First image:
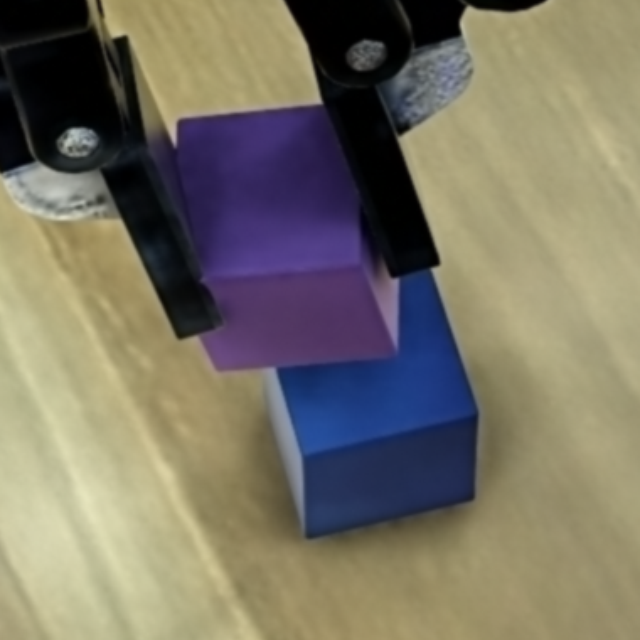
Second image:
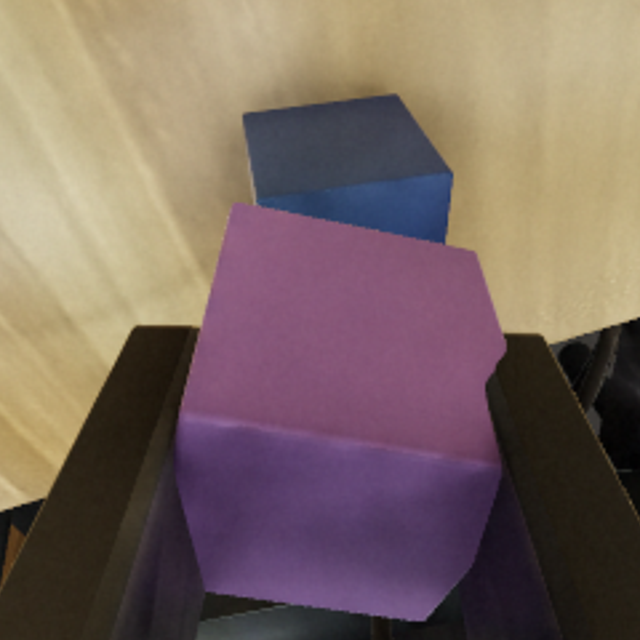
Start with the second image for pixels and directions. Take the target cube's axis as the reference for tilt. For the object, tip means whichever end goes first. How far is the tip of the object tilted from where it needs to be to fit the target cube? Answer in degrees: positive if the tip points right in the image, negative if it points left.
+10.8°

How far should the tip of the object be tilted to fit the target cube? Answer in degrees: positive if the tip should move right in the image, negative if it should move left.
-10.8°

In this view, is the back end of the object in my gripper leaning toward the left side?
Yes

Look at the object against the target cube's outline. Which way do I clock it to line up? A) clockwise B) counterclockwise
B

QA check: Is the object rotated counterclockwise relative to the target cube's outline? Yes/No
No

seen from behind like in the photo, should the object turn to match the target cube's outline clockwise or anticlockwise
anticlockwise

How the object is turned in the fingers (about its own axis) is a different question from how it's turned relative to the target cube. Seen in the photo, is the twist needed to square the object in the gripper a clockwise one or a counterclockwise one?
It's a counterclockwise twist.

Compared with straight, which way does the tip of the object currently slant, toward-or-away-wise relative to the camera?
Away from the camera

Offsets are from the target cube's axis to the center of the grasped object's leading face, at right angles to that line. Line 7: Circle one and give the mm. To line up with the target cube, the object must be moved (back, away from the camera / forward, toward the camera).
Back, away from the camera, 7 mm

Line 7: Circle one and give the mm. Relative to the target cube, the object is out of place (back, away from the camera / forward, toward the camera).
Forward, toward the camera, 7 mm

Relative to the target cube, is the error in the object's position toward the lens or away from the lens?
Toward the lens

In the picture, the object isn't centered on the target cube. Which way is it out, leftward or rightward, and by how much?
Leftward, 6 mm
